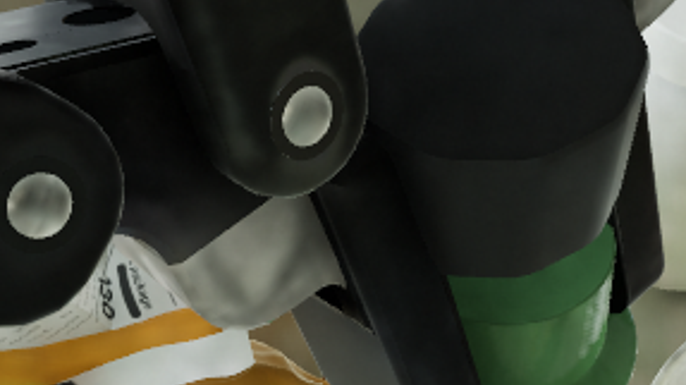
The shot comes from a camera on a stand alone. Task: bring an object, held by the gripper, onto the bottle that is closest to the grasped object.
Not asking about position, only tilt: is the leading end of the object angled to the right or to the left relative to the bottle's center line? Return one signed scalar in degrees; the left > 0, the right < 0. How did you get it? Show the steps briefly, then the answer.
Leading end at (485, 179)
10 mm back along its center line: (490, 96)
If it were straight, that would be at (487, 90)
The difference has a component of 2.6 px to the right
At about 12.8 px/mm, that's 2.6 / 12.8 = 0.2 mm
Its upper end leans asin(0.2 / 10) = 1° that way, so its leading end points to the left
Answer: +1
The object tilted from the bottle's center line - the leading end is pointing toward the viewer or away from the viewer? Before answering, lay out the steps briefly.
Leading end at (485, 179)
10 mm back along its center line: (490, 96)
If it were straight, that would be at (487, 90)
The difference has a component of 5.7 px toward the viewer
At about 8.47 px/mm, that's 5.7 / 8.47 = 0.7 mm
Its upper end leans asin(0.7 / 10) = 4° that way, so its leading end points away from the viewer
Answer: away
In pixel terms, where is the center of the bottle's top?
(507, 241)
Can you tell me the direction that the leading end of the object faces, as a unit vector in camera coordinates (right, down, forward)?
[0.16, 0.50, 0.85]
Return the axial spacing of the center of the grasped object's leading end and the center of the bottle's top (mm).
9.3 mm
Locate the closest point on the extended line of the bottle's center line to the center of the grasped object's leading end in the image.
(510, 172)
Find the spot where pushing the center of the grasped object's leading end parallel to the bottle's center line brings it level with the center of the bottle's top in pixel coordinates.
(484, 247)
